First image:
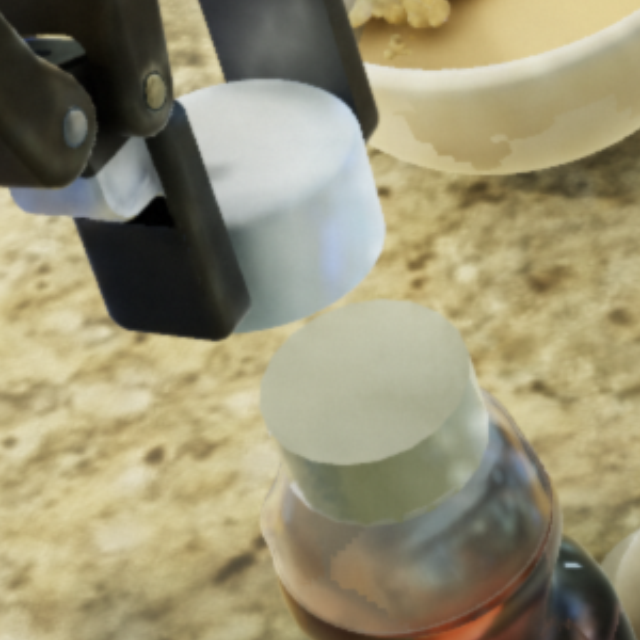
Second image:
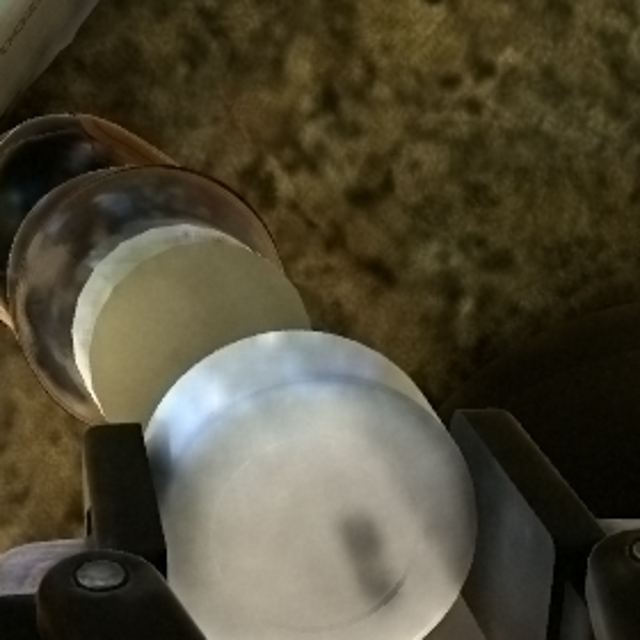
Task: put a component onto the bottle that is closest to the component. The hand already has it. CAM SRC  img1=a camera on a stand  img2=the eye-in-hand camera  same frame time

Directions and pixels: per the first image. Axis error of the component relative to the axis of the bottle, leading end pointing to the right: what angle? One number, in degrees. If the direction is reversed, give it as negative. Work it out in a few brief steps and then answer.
Leading end at [253, 249]
10 mm back along its center line: [241, 198]
If it were straight, that would be at [236, 204]
The difference has a component of 6.8 px to the right
At about 6.61 px/mm, that's 6.8 / 6.61 = 1.0 mm
Its rear end leans asin(1.0 / 10) = 6° that way, so its leading end points to the left
Answer: -6
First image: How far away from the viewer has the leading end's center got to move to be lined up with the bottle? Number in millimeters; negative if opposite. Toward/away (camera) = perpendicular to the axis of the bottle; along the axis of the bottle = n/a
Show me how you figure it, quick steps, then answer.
The first image: leading end at [253, 249], bottle at [363, 379]
The second image: leading end at [290, 480], bottle at [201, 355]
Let g be the gap along the axis, d the offset away from the first image's camera, and s the offset to the right in the first image
s ≈ -9.2 mm
In the first image it looks 24.4 mm out along the axis: 0.68 g + 0.73 d + 0.01 s = 24.4
In the second image it looks -3.1 mm across the axis (right is positive): -1.0 d + 0.05 s = -3.1
Solving: g = 33.2 mm, d = 2.6 mm
Answer: -2.6
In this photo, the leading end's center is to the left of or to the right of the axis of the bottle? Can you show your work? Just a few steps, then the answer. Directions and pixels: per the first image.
Leading end at [253, 249], bottle at [363, 379]
Gap along the axis ≈ 33.0 mm
Pushed straight on, it lands at [306, 387]
Its miss has a component of 56.1 px to the left
Scale that way ≈ 6.11 px/mm
Offset = 56.1 / 6.11 = 9.2 mm
Answer: Left
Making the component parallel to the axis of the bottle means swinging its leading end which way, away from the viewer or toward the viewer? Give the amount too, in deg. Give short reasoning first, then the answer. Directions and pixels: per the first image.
Leading end at [253, 249]
10 mm back along its center line: [241, 198]
If it were straight, that would be at [236, 204]
The difference has a component of 5.1 px away from the viewer
At about 4.41 px/mm, that's 5.1 / 4.41 = 1.2 mm
Its rear end leans asin(1.2 / 10) = 7° that way, so its leading end points toward the viewer
Answer: Away, 7 deg
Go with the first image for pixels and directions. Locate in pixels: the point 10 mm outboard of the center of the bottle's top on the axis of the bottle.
[349, 338]
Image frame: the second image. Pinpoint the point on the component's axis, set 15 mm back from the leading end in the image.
[309, 522]
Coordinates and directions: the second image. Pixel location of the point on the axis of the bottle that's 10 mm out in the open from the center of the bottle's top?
[218, 372]
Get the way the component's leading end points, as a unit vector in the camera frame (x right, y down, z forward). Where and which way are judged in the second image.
[-0.02, -0.24, 0.97]
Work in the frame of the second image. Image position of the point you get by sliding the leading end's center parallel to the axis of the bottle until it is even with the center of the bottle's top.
[225, 408]
